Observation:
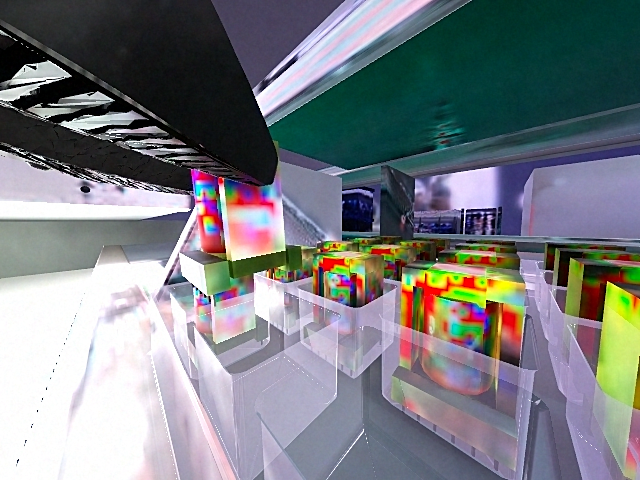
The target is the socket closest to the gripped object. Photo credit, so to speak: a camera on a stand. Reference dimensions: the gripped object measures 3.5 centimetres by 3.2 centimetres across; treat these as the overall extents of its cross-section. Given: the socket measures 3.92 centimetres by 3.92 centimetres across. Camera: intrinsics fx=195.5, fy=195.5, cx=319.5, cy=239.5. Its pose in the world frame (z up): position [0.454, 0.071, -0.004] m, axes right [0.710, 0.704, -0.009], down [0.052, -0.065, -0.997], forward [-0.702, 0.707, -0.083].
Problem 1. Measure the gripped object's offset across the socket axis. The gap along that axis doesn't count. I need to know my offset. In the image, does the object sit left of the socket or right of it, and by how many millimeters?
Left of it, 7.6 mm

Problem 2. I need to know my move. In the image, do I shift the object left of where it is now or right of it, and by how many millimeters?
Right of it, 7.6 mm

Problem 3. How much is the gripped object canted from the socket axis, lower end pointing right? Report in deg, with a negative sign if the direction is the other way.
3

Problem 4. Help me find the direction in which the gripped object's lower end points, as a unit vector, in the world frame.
[-0.01, 0.06, -1.00]

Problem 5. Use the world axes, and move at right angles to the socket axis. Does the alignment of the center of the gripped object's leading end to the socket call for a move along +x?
yes

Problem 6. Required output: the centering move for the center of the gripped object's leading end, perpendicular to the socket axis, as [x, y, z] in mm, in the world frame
[13.4, 1.9, 0.0]

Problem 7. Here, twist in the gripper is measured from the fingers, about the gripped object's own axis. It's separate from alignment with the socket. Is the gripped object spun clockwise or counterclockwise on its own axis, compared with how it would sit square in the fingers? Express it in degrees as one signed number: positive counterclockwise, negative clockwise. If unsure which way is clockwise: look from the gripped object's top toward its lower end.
-1

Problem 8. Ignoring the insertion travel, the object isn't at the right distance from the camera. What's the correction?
Bring it closer to the camera.

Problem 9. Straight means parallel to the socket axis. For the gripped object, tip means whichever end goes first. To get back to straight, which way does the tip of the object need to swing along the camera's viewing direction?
Toward the camera

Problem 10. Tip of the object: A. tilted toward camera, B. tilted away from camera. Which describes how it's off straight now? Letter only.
B

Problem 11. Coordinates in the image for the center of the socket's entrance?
[266, 316]

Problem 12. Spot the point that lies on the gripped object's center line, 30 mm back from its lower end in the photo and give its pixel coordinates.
[237, 208]

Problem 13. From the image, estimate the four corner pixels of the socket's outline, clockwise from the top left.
[188, 317], [281, 290], [344, 316], [232, 378]

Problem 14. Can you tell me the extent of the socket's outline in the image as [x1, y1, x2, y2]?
[188, 290, 344, 378]

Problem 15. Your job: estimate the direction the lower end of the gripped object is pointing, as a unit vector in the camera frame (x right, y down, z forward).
[0.04, 0.99, 0.13]

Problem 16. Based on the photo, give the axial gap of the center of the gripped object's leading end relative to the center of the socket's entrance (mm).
10.2 mm

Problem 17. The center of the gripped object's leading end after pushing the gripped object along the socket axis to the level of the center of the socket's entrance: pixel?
[245, 307]
